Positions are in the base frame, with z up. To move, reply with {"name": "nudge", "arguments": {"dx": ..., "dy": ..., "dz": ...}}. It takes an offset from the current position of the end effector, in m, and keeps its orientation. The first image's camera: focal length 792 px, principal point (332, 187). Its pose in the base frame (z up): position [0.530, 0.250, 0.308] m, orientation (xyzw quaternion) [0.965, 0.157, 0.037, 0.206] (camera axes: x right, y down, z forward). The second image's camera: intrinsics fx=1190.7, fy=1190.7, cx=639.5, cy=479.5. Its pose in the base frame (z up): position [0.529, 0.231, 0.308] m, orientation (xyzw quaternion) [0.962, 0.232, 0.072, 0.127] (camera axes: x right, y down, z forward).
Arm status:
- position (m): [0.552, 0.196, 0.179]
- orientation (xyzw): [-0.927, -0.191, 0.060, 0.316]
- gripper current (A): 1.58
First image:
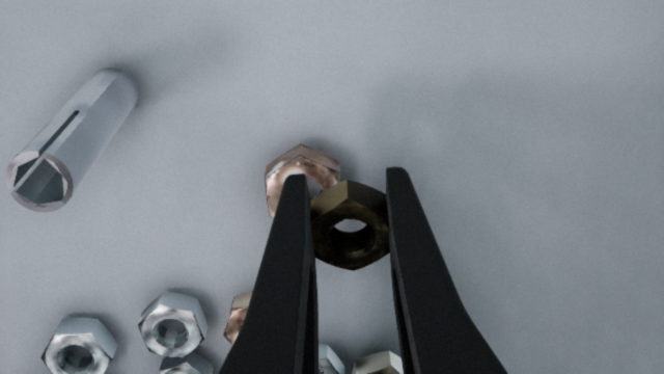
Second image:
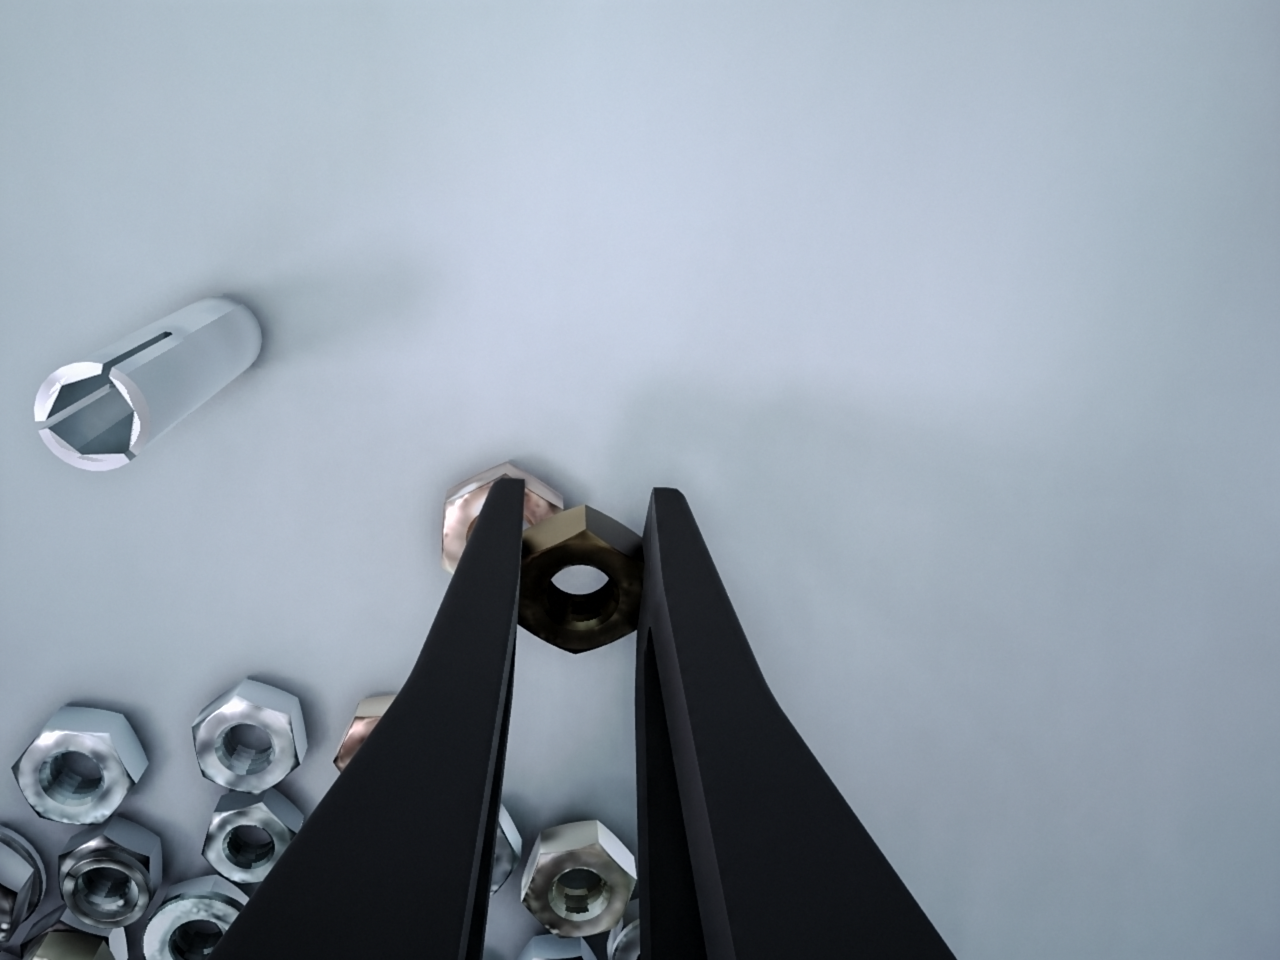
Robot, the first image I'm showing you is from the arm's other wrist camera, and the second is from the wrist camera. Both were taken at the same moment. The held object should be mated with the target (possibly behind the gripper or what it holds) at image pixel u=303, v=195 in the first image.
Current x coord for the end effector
0.552 m
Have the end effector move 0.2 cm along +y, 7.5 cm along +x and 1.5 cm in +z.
{"name": "nudge", "arguments": {"dx": 0.075, "dy": 0.002, "dz": 0.015}}
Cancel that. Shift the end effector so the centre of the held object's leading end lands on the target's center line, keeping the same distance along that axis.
{"name": "nudge", "arguments": {"dx": -0.007, "dy": -0.007, "dz": 0.000}}
